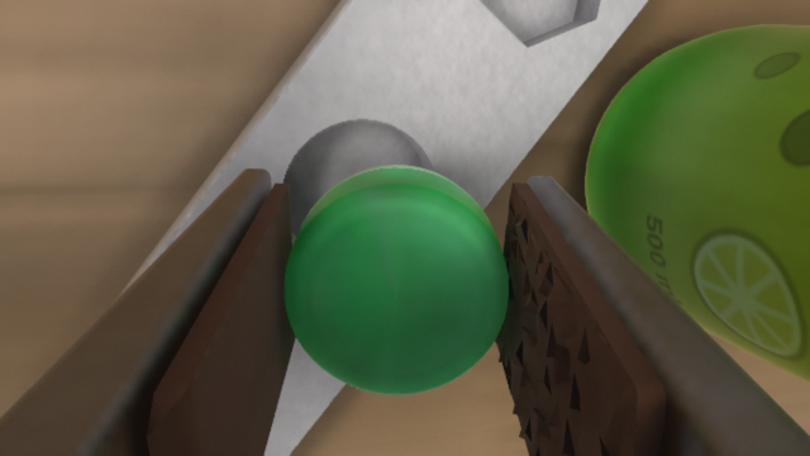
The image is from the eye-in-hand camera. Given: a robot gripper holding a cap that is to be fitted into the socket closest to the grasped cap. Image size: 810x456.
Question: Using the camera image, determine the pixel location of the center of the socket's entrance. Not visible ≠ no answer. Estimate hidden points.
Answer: [361, 199]
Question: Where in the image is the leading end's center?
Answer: [396, 259]
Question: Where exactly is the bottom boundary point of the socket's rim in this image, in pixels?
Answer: [363, 274]
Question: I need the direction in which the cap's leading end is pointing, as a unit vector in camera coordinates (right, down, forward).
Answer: [-0.01, -0.28, 0.96]
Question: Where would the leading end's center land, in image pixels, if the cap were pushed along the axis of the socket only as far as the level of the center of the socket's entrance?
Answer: [361, 212]
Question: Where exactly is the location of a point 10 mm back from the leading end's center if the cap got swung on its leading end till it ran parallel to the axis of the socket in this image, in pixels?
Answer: [414, 283]
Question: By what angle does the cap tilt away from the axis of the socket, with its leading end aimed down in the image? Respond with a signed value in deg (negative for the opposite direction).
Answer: -0.4
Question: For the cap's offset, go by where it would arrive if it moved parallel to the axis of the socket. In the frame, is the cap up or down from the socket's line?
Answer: It's down from the line in the frame.
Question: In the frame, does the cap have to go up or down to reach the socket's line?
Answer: It has to go up in the frame.
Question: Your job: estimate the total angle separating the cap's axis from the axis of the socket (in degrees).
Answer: 13.6
